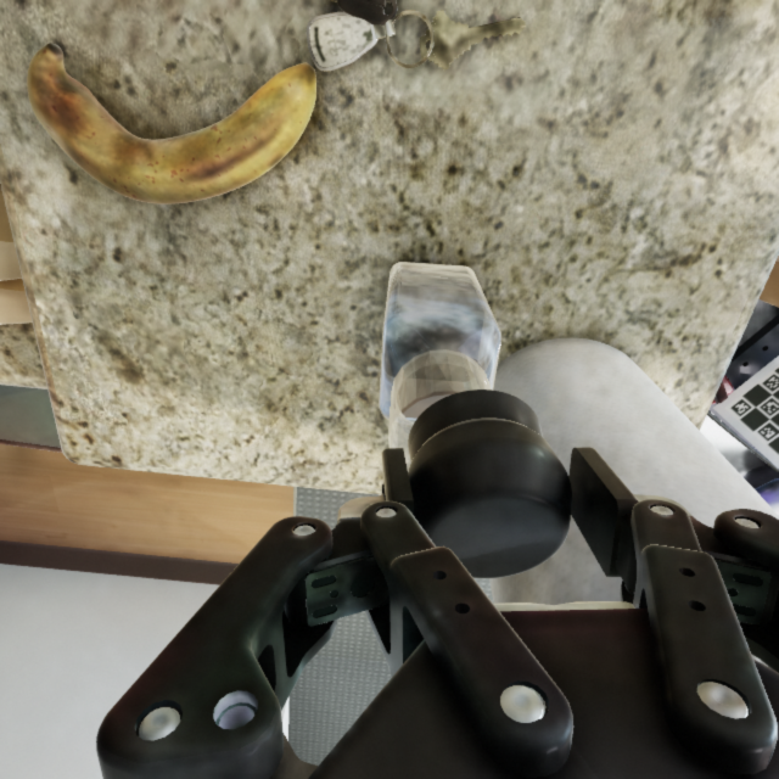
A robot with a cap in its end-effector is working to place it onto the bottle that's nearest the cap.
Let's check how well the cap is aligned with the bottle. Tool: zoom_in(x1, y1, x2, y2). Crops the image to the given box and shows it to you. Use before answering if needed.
zoom_in(350, 310, 610, 570)
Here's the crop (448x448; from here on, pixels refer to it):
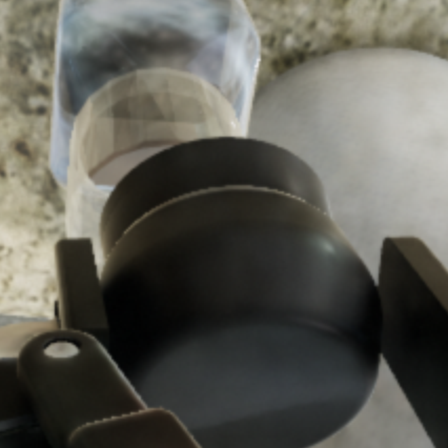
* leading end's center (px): [213, 225]
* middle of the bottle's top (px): [166, 232]
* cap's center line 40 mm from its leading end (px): [246, 386]
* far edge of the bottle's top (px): [180, 310]
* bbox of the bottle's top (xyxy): [69, 145, 264, 309]
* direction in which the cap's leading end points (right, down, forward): [-0.02, -0.62, 0.79]
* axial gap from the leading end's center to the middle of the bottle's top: 6.3 mm
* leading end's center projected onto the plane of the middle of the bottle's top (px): [209, 209]
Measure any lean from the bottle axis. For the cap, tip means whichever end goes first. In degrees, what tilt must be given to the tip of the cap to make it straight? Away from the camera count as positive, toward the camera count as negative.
+11°
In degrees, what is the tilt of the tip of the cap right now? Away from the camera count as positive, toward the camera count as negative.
-11°
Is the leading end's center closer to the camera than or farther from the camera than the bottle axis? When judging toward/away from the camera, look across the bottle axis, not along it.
closer
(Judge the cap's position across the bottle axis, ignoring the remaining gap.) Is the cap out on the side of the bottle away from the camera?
No
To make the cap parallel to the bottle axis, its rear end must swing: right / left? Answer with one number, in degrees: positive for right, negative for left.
0
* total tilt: 11 deg
